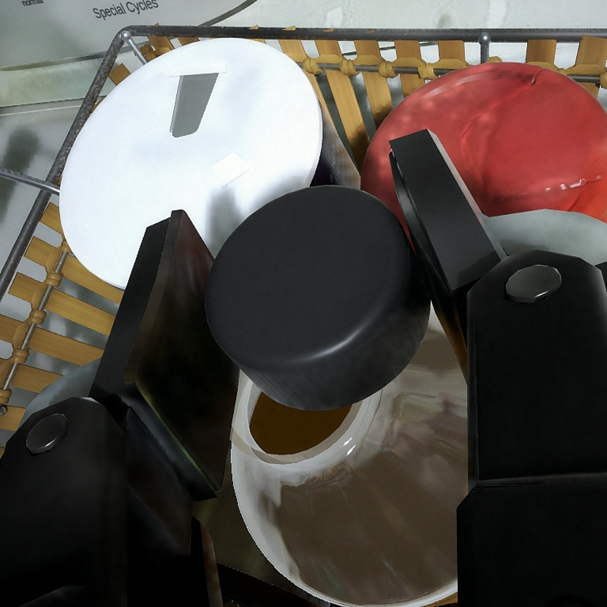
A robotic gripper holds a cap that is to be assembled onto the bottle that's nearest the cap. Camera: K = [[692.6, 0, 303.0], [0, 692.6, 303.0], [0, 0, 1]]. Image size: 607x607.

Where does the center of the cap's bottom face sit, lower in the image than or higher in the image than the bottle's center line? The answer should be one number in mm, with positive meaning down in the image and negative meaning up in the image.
-6.4

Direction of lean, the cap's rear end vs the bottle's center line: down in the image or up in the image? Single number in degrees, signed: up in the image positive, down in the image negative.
9

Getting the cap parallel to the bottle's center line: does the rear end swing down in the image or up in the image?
Down

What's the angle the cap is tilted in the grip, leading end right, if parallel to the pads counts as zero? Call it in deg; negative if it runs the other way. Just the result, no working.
1
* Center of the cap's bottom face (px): (332, 317)
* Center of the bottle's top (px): (287, 379)
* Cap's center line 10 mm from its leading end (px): (309, 280)
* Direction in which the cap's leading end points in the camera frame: [0.35, 0.51, 0.79]
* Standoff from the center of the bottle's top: 7.7 mm
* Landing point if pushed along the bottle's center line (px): (347, 334)
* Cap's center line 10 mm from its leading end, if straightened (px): (310, 290)
